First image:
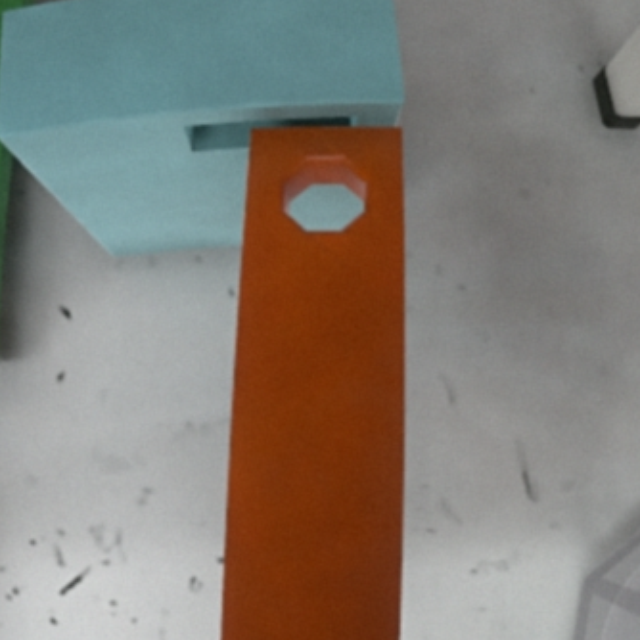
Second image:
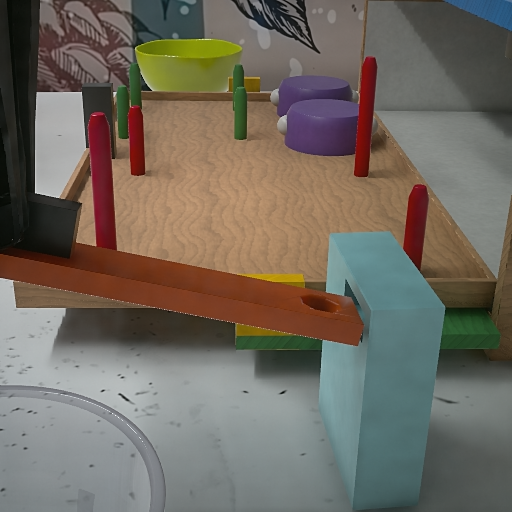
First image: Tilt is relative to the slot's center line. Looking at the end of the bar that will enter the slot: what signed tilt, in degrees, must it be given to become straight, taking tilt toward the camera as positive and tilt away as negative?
12.5°
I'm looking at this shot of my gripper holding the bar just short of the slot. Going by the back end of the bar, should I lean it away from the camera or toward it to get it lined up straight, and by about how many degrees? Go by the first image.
Away from the camera, 12.5°
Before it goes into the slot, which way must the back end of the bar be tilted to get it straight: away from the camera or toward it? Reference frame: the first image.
The back end must be tilted 12.5° away from the camera.
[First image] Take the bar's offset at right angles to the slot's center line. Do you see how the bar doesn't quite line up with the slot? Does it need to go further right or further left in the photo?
It needs to go further left.
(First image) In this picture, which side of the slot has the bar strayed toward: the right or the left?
It has strayed toward the right.
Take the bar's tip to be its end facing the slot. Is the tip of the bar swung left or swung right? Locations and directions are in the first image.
It's swung right.
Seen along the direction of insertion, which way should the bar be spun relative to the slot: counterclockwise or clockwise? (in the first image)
It should be spun clockwise.
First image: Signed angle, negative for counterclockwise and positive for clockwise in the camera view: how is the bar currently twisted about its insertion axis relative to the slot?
-5.4°
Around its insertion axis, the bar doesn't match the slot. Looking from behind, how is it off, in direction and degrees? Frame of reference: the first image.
Counter-clockwise by 5.4°
